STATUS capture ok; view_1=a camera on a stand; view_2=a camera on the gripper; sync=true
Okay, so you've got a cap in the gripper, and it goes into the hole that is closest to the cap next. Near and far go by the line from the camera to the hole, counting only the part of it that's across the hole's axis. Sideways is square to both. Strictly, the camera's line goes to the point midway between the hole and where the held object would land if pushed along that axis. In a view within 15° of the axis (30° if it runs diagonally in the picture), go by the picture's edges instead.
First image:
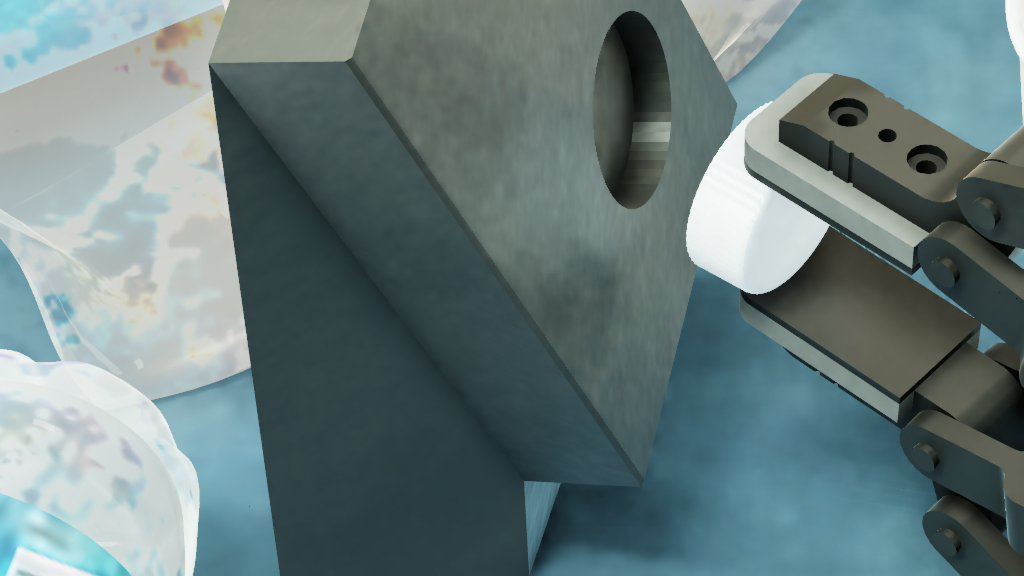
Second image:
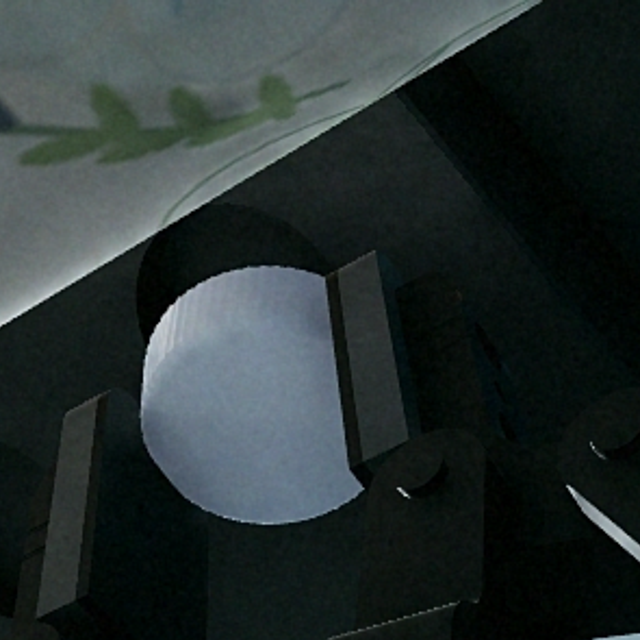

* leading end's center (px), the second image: (269, 374)
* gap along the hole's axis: 18.3 mm
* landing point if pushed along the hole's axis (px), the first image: (642, 182)
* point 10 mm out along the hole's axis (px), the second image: (208, 346)
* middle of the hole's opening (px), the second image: (240, 320)
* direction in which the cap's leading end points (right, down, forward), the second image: [-0.02, -0.59, 0.81]
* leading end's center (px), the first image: (741, 183)
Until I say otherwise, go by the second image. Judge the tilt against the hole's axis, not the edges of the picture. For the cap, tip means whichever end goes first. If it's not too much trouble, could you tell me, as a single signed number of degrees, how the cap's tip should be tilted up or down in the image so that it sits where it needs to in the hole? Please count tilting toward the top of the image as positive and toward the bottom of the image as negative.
-24°
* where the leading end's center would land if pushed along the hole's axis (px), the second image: (326, 324)
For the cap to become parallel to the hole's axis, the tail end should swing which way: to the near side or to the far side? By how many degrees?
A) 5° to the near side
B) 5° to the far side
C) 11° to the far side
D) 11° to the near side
C
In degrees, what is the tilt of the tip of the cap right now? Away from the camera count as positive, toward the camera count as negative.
+11°
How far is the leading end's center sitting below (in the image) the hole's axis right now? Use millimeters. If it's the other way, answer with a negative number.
7.9
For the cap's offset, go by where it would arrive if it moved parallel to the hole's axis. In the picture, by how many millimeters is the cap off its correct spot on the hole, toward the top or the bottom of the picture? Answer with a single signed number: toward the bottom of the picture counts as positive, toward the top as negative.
+7.9 mm
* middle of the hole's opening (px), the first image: (633, 110)
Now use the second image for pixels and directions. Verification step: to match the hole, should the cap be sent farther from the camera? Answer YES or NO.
YES
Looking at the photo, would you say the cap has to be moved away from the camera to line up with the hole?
Yes
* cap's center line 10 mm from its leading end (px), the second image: (269, 420)
